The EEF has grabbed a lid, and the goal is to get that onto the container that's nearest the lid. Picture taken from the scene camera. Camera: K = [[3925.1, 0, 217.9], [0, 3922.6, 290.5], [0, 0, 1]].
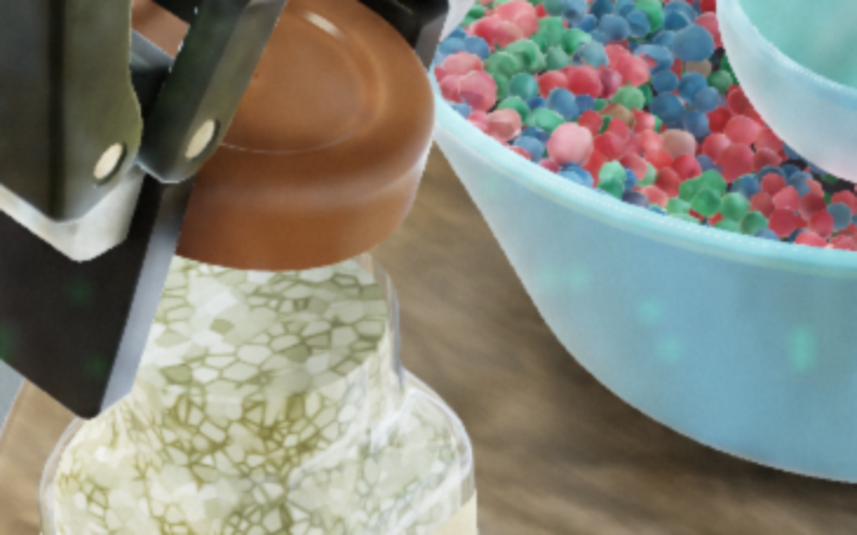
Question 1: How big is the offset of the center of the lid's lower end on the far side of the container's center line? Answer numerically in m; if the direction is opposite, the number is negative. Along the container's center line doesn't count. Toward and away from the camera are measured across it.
-0.0079
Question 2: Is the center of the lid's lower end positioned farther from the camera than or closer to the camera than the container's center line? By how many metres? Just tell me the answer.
0.0079 m closer
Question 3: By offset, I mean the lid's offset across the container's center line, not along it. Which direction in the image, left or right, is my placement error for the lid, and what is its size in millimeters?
Left, 1.0 mm
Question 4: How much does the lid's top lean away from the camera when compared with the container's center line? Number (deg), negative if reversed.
-4.4
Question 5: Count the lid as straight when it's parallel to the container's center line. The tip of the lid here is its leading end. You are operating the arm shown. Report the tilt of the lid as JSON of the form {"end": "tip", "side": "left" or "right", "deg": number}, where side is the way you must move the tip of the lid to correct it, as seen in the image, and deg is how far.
{"end": "tip", "side": "right", "deg": 14.4}
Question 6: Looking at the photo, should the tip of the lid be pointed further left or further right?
It should be pointed further right.
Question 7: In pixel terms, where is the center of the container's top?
(247, 308)
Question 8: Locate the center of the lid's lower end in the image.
(227, 147)
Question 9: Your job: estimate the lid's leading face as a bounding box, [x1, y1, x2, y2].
[34, 29, 416, 274]
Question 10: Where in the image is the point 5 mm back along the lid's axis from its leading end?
(236, 113)
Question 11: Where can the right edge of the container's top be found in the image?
(400, 298)
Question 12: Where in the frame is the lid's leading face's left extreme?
(33, 121)
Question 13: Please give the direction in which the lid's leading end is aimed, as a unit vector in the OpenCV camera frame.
[-0.19, 0.76, 0.62]
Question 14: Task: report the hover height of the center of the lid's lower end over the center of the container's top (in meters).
0.0286
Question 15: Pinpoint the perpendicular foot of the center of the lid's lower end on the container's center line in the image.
(233, 109)
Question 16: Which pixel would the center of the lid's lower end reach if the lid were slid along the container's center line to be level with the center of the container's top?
(241, 347)
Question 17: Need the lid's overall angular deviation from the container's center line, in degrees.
15.1
